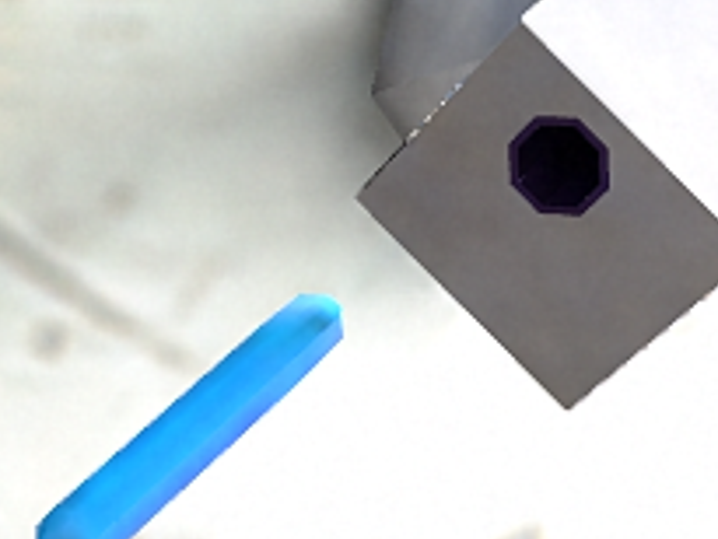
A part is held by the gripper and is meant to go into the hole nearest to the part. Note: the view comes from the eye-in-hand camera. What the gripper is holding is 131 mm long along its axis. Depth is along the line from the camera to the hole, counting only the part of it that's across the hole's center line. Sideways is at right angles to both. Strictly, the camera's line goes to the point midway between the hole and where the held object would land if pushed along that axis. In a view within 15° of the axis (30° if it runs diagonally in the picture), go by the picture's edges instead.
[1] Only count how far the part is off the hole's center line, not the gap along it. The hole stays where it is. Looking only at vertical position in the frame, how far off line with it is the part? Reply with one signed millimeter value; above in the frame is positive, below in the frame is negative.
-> +4.9 mm
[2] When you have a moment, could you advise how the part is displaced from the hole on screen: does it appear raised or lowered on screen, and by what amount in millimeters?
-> Raised, 4.9 mm
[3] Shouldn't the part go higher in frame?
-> No
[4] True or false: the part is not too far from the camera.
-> False
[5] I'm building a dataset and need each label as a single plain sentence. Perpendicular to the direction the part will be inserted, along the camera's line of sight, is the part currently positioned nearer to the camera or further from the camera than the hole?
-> It is positioned further from the camera.
